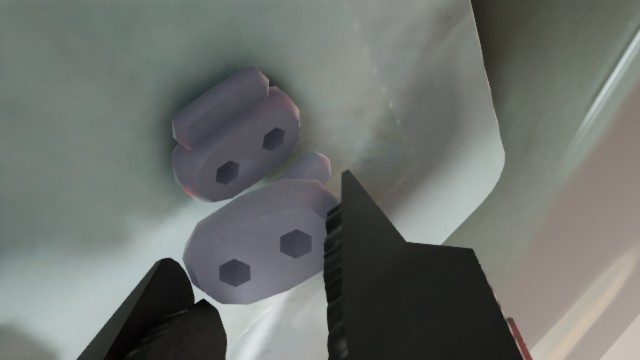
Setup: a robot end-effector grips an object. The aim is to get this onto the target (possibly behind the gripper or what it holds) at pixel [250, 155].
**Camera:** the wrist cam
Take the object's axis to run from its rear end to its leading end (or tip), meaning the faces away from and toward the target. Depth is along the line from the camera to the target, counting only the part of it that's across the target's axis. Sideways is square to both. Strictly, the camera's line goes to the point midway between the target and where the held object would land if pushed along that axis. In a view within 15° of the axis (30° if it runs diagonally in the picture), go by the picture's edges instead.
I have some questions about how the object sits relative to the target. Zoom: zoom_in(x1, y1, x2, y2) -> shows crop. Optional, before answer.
zoom_in(80, 10, 430, 360)
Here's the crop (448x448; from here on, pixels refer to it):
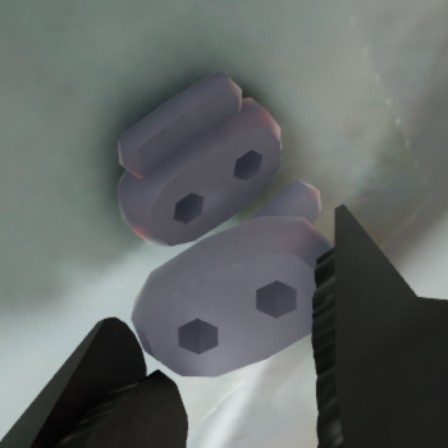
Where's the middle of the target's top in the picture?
(218, 186)
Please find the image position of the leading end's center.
(237, 277)
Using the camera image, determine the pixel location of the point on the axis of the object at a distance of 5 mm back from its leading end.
(237, 305)
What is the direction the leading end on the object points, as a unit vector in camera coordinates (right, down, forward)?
[-0.06, -0.50, 0.87]
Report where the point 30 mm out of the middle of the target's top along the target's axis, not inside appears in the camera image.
(383, 341)
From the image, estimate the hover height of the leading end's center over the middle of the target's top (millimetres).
14.1 mm
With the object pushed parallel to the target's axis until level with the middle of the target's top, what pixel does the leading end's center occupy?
(170, 208)
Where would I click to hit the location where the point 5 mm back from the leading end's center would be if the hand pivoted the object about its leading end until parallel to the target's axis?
(265, 305)
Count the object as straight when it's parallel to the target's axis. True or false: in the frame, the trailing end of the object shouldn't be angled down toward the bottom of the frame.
True
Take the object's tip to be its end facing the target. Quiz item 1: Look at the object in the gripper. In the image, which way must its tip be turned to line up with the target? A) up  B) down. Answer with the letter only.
B
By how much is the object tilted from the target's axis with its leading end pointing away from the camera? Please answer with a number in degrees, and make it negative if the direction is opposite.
29
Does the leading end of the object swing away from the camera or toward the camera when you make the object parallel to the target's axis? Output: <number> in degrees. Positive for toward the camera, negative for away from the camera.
29
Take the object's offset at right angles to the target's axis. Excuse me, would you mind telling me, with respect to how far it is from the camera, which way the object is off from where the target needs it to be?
Too near the camera
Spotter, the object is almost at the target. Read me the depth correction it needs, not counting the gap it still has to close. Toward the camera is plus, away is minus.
-3.3 mm
